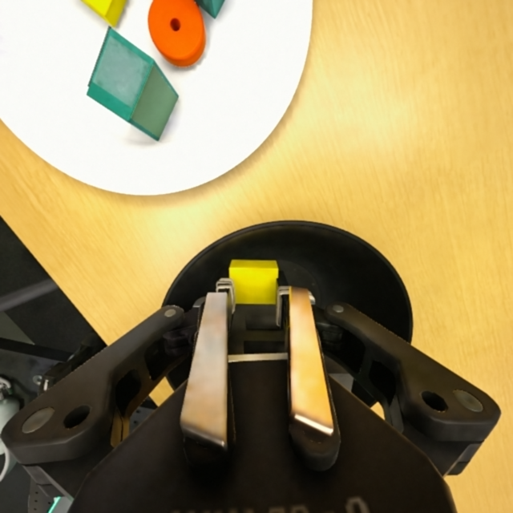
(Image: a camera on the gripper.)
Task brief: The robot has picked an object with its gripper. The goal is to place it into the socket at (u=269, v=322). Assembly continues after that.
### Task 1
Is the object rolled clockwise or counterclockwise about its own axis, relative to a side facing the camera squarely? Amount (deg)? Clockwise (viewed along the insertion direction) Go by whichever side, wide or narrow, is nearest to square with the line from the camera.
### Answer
0°

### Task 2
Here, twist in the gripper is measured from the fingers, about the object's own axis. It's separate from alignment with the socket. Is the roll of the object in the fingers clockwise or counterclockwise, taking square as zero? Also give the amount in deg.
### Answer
2° clockwise

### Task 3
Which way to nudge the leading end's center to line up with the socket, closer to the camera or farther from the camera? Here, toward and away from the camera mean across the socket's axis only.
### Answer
Farther

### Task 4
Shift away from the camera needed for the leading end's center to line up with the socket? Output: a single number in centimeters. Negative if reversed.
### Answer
0.41

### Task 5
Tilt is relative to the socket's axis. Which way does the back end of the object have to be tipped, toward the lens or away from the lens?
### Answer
Away from the lens

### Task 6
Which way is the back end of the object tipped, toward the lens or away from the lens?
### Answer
Toward the lens

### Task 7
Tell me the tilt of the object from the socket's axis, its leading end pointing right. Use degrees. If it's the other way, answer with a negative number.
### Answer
0

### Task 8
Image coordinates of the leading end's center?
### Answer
(253, 298)

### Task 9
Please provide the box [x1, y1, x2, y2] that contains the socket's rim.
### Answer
[244, 315, 295, 331]

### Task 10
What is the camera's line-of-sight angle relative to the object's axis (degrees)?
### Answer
57

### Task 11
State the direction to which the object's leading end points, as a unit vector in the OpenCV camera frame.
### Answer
[-0.02, 0.94, 0.35]

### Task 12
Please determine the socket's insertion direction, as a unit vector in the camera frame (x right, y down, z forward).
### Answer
[-0.02, 0.96, 0.26]

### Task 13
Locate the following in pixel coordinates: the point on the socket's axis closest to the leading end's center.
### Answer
(270, 296)

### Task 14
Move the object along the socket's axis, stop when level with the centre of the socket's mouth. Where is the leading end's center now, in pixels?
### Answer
(253, 324)

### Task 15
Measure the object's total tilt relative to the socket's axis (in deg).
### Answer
5
